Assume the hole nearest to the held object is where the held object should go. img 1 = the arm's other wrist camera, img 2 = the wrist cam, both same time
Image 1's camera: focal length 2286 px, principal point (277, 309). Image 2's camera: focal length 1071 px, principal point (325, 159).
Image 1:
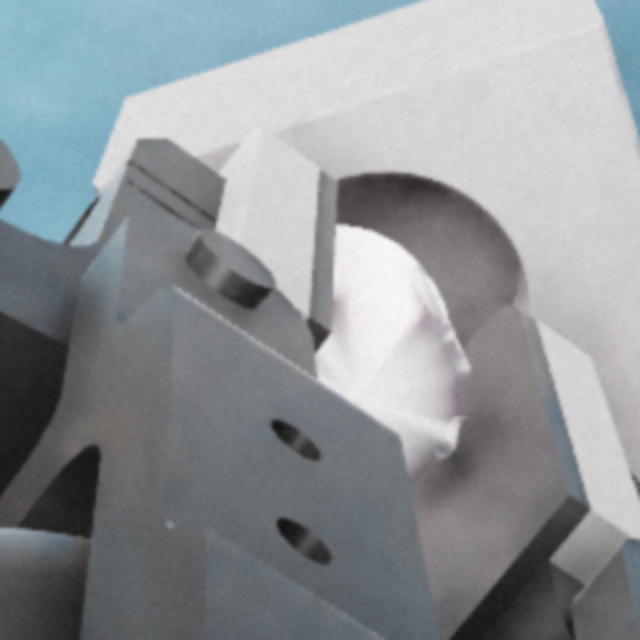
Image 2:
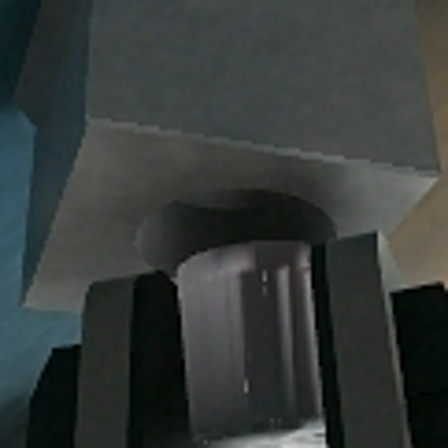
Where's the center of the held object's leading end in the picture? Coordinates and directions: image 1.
(332, 337)

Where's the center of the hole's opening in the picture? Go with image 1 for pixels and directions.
(385, 310)

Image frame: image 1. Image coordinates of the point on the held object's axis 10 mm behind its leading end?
(346, 368)

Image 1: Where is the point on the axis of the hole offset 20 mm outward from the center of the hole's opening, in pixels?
(388, 408)

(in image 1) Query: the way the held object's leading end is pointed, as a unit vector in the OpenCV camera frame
[-0.07, -0.21, 0.97]

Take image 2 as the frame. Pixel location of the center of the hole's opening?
(236, 241)

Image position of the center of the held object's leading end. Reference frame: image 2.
(258, 268)

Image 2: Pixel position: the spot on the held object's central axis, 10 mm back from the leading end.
(265, 362)

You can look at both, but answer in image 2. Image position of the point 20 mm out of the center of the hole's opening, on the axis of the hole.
(242, 416)

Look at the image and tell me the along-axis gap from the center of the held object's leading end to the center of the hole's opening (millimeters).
5.2

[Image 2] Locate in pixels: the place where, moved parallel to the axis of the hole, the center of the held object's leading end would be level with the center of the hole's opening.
(256, 225)

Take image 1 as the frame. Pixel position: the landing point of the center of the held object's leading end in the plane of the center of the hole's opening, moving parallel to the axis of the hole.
(333, 313)

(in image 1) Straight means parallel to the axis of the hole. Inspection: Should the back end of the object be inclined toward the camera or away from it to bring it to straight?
The back end should be inclined 8° away from the camera.

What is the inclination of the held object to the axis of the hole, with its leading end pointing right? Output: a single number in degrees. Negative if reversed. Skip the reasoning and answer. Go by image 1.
-6
